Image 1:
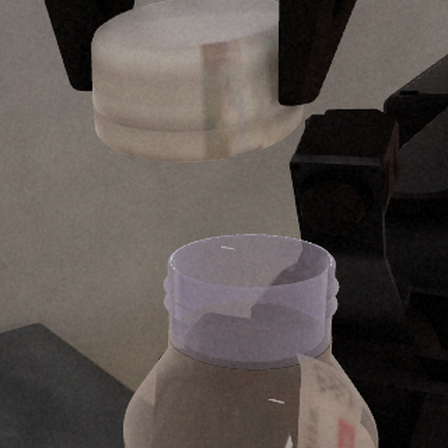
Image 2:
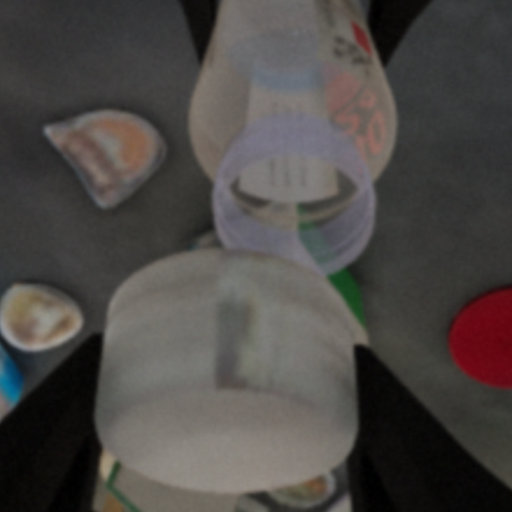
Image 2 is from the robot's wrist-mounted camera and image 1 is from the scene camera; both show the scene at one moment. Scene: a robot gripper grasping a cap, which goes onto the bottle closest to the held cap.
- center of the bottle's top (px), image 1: (249, 258)
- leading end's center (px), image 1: (196, 121)
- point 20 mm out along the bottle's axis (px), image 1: (251, 165)
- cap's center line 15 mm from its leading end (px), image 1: (194, 48)
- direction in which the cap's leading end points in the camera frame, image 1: [0.13, 0.82, 0.56]
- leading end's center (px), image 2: (229, 319)
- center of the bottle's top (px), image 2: (293, 220)
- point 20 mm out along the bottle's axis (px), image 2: (294, 287)
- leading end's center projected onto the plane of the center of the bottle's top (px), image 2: (240, 217)
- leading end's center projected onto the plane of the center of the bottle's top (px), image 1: (198, 253)

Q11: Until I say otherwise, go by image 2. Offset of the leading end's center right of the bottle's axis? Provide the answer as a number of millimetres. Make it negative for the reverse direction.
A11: -12

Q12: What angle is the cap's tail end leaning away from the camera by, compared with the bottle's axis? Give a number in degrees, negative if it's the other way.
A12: +12

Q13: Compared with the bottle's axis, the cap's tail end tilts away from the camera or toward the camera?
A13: away

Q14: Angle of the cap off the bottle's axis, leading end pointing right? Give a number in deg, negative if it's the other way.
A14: -3
